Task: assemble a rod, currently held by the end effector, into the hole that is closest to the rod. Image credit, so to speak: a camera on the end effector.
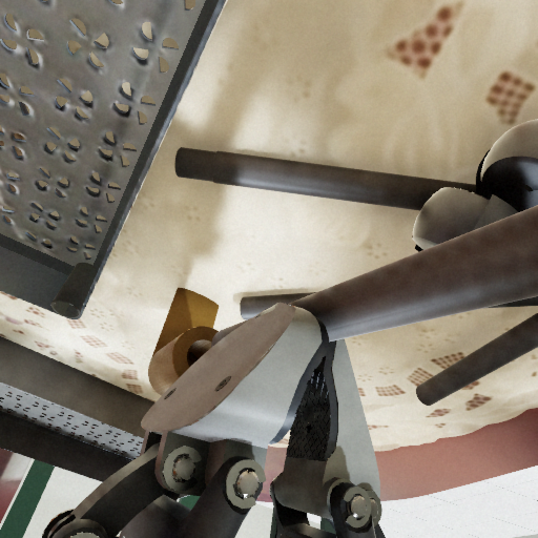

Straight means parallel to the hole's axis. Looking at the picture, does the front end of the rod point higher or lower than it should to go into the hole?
higher
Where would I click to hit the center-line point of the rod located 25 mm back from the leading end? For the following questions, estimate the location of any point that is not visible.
(254, 337)
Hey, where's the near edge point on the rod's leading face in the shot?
(212, 353)
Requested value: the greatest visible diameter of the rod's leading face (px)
34
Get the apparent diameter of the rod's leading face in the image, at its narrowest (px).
31
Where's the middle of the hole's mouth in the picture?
(203, 357)
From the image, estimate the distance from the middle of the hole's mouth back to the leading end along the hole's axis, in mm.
24.5
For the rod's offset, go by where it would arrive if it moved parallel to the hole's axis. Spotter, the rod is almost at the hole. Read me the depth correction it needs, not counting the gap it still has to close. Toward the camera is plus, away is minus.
+1.6 mm
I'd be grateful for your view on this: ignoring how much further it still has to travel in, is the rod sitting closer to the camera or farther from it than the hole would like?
farther
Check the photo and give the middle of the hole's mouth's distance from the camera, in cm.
20.4 cm
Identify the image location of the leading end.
(227, 346)
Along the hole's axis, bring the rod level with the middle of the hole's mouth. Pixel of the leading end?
(207, 355)
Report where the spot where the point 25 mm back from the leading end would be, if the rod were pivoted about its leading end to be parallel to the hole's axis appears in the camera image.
(252, 333)
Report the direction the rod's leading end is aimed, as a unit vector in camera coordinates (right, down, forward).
[-0.47, 0.27, 0.84]
